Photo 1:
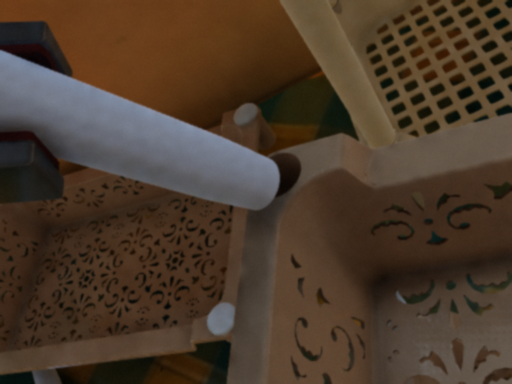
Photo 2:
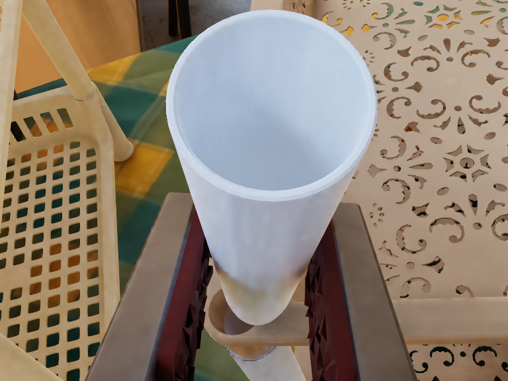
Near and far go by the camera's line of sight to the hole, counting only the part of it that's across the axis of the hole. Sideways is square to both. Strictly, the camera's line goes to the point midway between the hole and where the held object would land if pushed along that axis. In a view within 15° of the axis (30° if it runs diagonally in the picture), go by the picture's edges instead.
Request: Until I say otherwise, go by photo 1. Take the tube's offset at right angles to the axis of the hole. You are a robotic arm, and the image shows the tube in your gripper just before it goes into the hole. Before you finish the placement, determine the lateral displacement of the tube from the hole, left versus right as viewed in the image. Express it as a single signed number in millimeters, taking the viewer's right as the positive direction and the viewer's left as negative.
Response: -5.0 mm
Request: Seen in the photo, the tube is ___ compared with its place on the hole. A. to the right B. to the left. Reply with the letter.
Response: B
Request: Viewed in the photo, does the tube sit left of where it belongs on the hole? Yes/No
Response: Yes
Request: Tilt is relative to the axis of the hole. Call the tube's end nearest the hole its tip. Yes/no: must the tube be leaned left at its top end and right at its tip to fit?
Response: no
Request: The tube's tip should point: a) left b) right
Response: a
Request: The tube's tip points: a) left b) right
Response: b
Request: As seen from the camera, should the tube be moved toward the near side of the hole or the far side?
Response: far
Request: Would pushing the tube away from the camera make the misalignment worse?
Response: No
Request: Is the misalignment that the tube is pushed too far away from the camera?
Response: No
